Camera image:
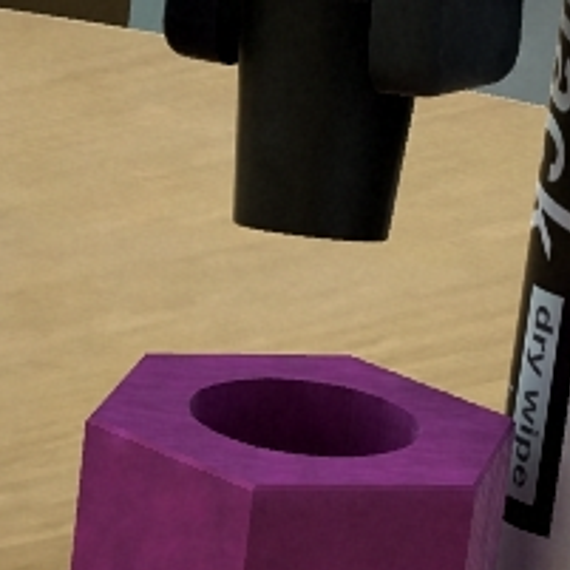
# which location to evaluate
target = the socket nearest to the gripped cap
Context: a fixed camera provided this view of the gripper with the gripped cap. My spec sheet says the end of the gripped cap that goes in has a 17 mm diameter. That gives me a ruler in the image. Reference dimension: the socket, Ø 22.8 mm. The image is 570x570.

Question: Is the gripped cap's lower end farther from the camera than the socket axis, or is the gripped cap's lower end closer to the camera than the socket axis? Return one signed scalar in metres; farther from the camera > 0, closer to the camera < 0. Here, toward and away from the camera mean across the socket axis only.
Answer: -0.0003
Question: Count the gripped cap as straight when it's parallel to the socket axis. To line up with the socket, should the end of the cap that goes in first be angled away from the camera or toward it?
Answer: away
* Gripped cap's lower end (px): (309, 232)
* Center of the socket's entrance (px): (304, 416)
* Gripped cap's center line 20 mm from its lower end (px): (334, 24)
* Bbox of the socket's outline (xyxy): [189, 378, 420, 457]
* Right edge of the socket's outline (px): (421, 430)
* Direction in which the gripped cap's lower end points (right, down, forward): [-0.11, 0.98, 0.16]
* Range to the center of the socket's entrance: 44.7 cm
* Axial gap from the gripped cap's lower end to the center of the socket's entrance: 0.0187 m
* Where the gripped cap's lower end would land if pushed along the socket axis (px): (288, 415)
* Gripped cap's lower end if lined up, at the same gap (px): (326, 233)
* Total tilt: 13 degrees
